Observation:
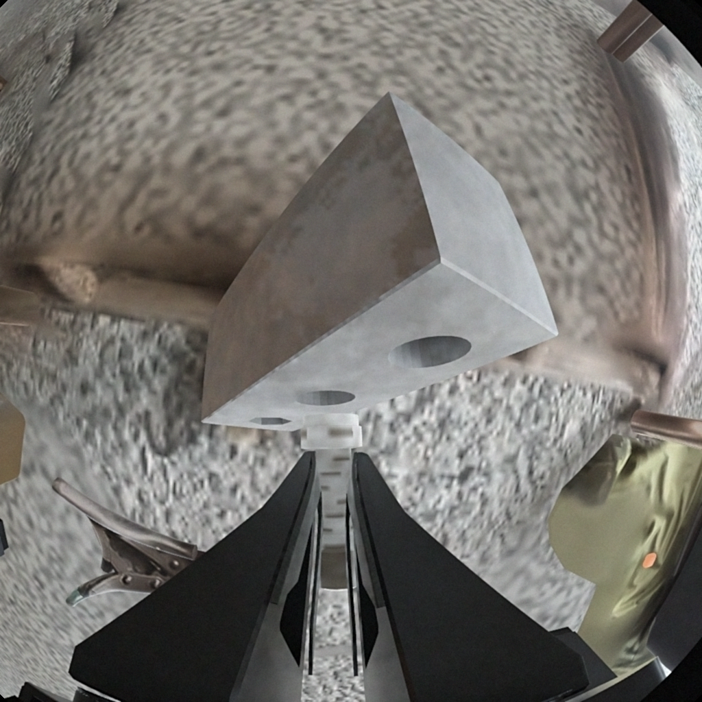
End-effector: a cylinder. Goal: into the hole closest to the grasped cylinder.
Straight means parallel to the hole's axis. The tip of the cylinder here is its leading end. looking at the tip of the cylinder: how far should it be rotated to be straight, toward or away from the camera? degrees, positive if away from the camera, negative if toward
+4°

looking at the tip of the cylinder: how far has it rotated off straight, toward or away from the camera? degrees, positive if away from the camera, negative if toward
-4°

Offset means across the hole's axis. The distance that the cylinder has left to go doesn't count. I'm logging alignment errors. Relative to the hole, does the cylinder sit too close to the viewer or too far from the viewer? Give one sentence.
It sits too close to the viewer.

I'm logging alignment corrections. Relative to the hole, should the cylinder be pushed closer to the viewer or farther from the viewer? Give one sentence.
It should be pushed farther from the viewer.

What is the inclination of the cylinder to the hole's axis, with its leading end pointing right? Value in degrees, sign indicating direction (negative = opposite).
0

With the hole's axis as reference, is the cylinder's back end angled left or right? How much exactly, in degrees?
0°

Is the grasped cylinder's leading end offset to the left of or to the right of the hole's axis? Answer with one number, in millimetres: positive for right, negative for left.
1

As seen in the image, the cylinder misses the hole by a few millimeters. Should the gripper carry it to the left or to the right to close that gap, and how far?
To the left, 1 mm

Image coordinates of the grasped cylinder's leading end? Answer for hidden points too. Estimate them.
(330, 415)

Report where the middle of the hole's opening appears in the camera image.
(325, 398)

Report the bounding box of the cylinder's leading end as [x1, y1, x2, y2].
[303, 411, 357, 418]

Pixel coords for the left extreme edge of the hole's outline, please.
(294, 399)

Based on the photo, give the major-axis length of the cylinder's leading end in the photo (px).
55

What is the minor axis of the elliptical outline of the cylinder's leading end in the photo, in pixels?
7

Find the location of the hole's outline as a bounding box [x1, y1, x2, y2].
[294, 390, 355, 405]

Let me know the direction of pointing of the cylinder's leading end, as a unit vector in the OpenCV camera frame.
[-0.05, -0.95, 0.31]

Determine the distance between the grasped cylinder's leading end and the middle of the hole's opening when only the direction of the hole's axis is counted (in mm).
7

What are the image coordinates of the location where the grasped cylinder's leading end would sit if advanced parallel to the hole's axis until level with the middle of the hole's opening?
(329, 393)

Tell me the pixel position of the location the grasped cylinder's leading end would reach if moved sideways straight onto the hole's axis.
(325, 419)
